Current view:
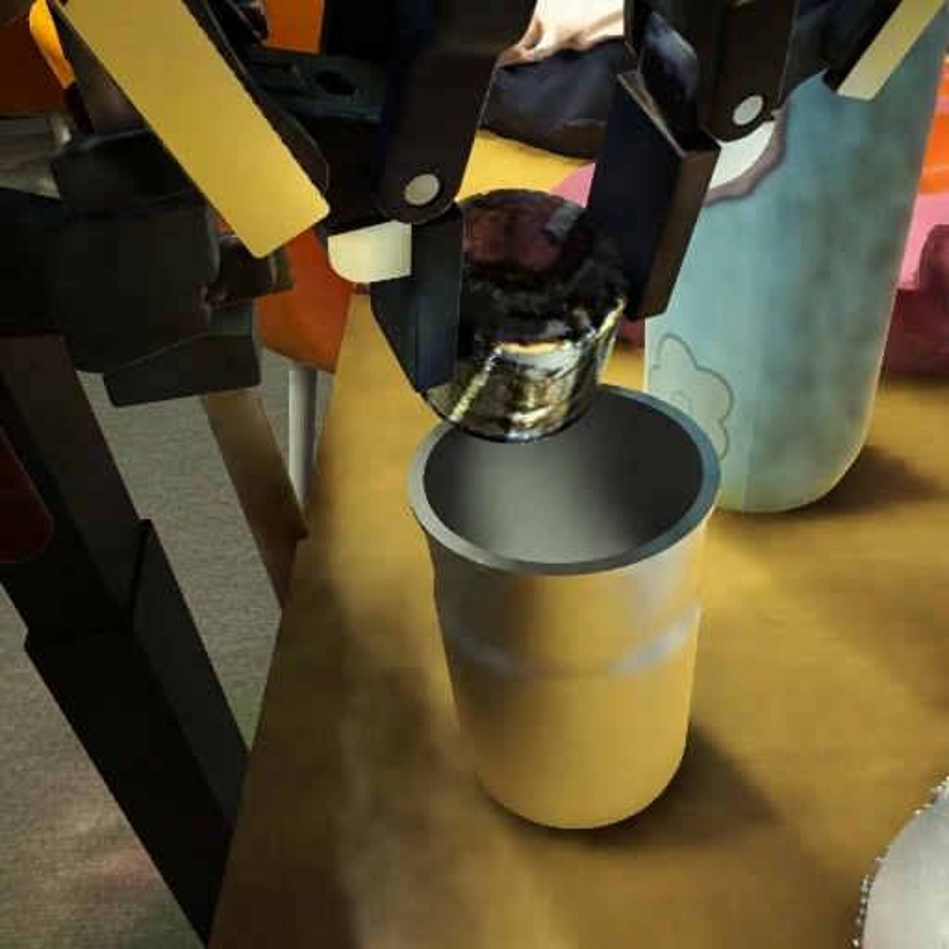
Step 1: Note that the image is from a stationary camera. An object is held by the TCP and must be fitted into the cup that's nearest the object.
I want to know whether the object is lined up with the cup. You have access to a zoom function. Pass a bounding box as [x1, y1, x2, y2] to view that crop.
[200, 100, 770, 670]
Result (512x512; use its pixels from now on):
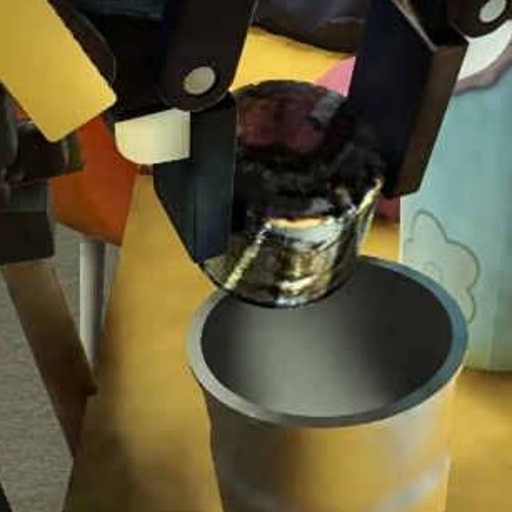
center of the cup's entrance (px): (324, 331)
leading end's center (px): (275, 240)
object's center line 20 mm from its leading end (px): (284, 178)
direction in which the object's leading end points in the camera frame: [-0.07, 0.52, 0.85]
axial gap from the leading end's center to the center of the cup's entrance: 9.4 mm
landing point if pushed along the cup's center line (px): (278, 275)
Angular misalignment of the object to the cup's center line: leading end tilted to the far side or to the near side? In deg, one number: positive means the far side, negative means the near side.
20
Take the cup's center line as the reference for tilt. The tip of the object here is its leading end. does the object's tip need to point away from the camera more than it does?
no
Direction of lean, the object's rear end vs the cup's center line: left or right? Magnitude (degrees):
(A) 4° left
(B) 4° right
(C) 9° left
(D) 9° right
D
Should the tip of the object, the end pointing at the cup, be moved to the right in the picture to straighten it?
Yes
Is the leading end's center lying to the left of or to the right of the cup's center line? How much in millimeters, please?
9.2 mm left
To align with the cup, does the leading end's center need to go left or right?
right
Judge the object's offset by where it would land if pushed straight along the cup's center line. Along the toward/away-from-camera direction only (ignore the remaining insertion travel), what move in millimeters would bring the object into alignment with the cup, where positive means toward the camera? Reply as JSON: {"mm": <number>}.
{"mm": 21.8}
